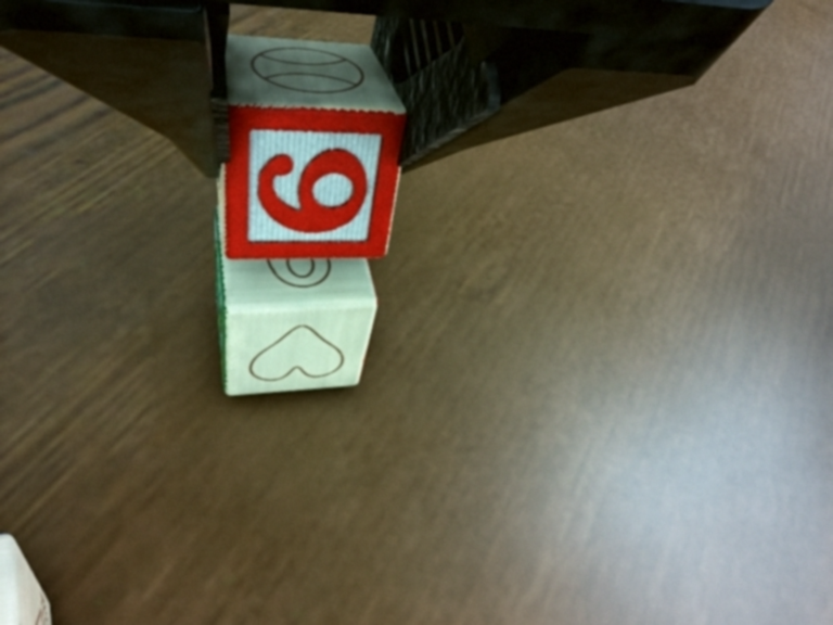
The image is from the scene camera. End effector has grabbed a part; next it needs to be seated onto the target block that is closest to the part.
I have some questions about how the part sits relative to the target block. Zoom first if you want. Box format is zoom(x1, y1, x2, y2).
zoom(50, 0, 470, 420)
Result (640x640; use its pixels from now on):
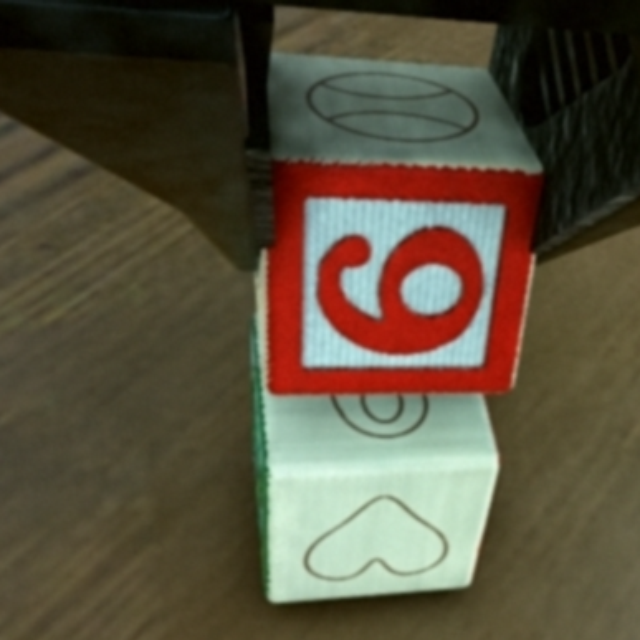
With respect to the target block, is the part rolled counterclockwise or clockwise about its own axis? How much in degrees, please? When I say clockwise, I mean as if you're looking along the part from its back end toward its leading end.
Clockwise, 1 degree
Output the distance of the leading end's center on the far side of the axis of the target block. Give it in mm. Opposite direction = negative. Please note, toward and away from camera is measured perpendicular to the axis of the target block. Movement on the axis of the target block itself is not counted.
1.8
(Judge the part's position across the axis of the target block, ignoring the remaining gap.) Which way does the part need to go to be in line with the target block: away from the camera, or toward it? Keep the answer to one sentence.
It needs to go toward the camera.
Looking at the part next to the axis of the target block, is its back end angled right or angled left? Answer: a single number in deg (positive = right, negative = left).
-1
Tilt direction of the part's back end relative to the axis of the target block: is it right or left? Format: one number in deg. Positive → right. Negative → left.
-1
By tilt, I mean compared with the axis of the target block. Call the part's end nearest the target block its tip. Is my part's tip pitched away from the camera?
No.
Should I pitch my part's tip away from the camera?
Yes.
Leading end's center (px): (378, 331)
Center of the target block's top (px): (373, 380)
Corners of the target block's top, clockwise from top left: (250, 305), (463, 304), (503, 460), (264, 472)
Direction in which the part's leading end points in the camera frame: [-0.16, 0.77, 0.62]
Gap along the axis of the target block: 7.4 mm
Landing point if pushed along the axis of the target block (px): (374, 371)
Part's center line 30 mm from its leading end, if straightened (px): (398, 131)
